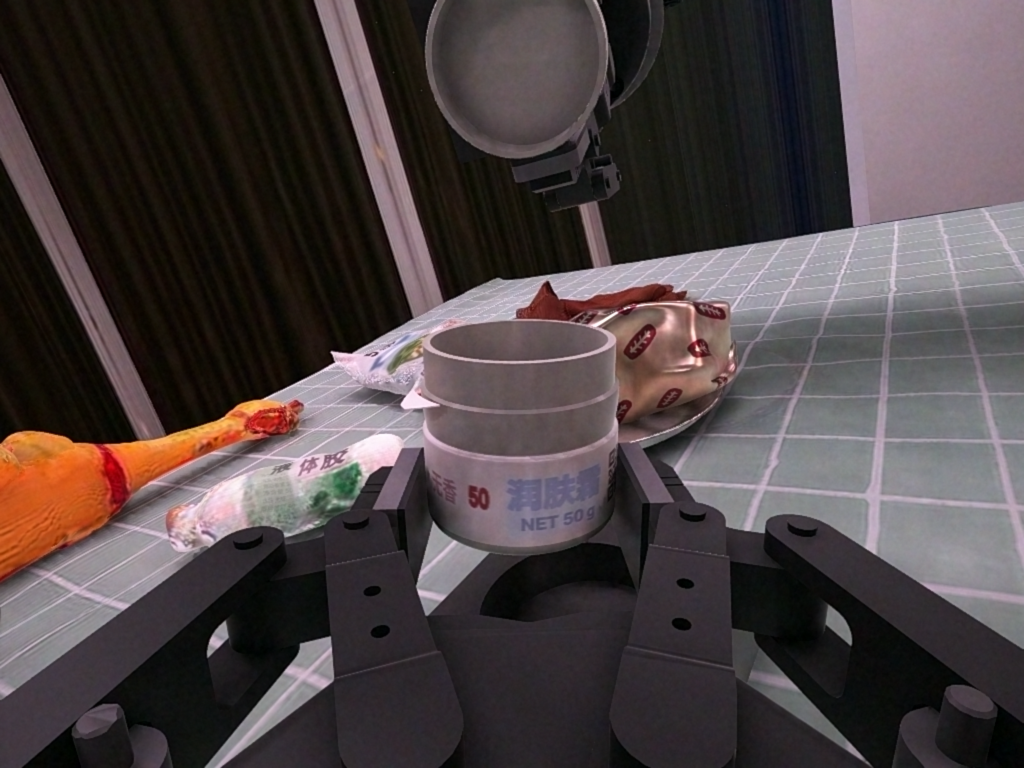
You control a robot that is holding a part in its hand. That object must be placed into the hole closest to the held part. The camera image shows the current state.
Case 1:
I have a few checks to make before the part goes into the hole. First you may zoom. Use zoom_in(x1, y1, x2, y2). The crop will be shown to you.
zoom_in(330, 268, 830, 768)
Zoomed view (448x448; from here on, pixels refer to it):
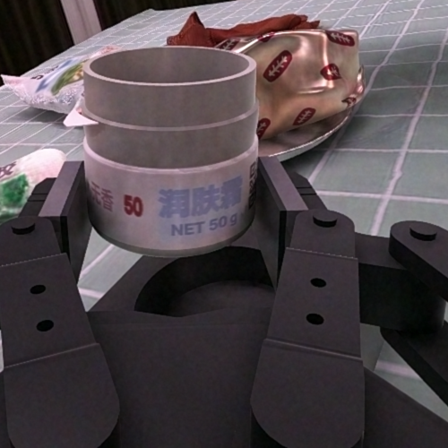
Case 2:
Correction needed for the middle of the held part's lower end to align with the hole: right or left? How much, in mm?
right, 6.1 mm
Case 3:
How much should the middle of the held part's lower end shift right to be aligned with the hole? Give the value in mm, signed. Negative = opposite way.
6.1
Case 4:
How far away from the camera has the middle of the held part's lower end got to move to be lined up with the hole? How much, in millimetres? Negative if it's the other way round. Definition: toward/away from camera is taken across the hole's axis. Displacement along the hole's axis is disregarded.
-1.4
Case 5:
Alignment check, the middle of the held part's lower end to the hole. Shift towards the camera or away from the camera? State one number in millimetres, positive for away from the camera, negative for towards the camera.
-1.4
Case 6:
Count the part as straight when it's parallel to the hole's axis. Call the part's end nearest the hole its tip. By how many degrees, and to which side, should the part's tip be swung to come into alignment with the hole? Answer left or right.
13 degrees, right
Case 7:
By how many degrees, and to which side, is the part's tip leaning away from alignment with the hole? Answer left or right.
13 degrees, left
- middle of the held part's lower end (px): [171, 215]
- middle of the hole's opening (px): [213, 295]
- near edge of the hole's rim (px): [231, 356]
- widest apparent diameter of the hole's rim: 167 px
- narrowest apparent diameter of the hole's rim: 111 px
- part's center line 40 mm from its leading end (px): [169, 84]
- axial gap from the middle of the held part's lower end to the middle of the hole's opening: 29.6 mm
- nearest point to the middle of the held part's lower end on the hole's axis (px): [192, 212]
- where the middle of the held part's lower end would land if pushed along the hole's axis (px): [193, 297]
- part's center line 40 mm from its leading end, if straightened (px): [137, 88]
